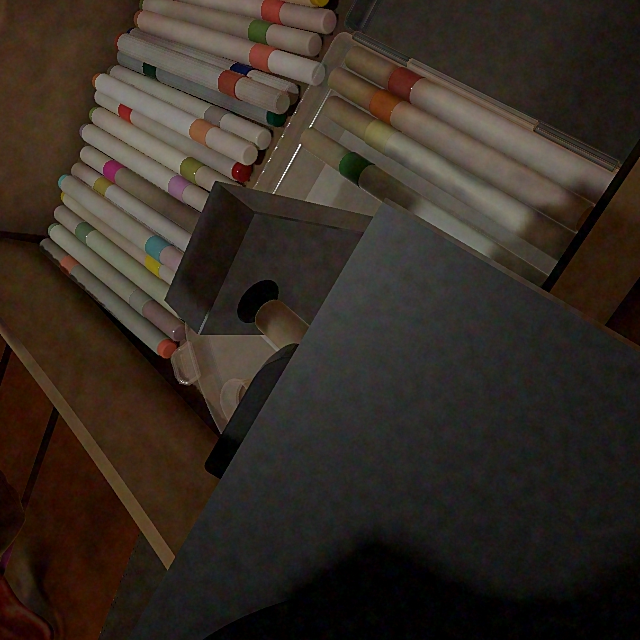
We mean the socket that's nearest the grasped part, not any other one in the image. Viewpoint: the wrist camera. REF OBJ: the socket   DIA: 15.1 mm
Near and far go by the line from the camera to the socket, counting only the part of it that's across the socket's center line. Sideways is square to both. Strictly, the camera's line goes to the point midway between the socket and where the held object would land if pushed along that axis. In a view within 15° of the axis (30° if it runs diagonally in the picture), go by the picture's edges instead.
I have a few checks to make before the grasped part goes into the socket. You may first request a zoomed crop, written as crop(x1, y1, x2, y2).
crop(140, 200, 320, 380)
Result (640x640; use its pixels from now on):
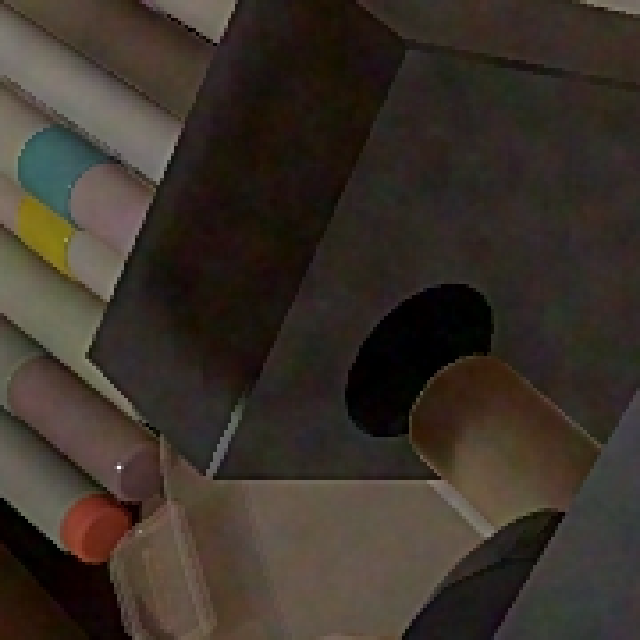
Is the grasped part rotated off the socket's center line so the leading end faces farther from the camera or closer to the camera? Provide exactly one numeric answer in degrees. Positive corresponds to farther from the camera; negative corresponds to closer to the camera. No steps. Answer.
2
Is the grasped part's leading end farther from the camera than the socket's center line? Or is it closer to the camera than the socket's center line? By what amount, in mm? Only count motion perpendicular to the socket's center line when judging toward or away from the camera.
Closer, 9.7 mm
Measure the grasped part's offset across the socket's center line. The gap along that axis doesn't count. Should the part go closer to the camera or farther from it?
Farther
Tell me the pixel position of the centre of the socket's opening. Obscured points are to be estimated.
(420, 361)
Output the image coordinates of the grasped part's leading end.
(455, 403)
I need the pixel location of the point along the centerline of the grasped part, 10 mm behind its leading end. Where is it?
(533, 474)
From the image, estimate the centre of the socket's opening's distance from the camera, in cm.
20.8 cm
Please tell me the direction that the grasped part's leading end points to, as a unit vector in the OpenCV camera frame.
[-0.63, -0.54, 0.56]
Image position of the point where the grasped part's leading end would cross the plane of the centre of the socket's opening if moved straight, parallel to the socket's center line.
(360, 317)
